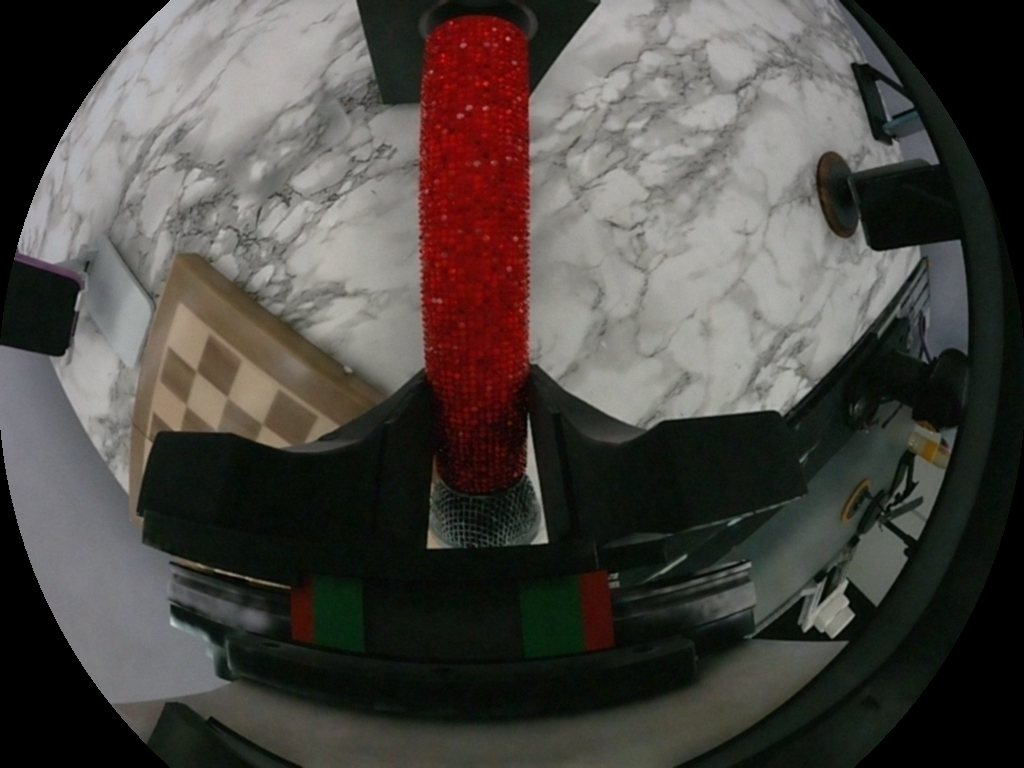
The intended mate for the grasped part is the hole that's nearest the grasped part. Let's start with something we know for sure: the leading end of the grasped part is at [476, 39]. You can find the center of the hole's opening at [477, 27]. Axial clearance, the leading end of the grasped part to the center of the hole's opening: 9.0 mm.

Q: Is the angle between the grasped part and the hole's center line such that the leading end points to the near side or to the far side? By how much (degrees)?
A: Near side, 1°
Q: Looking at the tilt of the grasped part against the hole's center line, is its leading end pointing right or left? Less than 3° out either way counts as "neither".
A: neither
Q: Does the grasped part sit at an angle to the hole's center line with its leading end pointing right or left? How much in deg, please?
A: 0°
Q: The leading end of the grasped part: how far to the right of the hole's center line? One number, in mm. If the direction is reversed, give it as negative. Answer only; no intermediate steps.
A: -0.3
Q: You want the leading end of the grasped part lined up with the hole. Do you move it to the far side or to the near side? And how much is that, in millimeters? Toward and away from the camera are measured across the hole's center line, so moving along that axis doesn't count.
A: Far side, 2.0 mm
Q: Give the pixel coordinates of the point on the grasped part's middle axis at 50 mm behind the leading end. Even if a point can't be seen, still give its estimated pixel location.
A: [474, 146]
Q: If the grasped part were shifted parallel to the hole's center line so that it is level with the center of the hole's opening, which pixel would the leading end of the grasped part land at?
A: [477, 24]
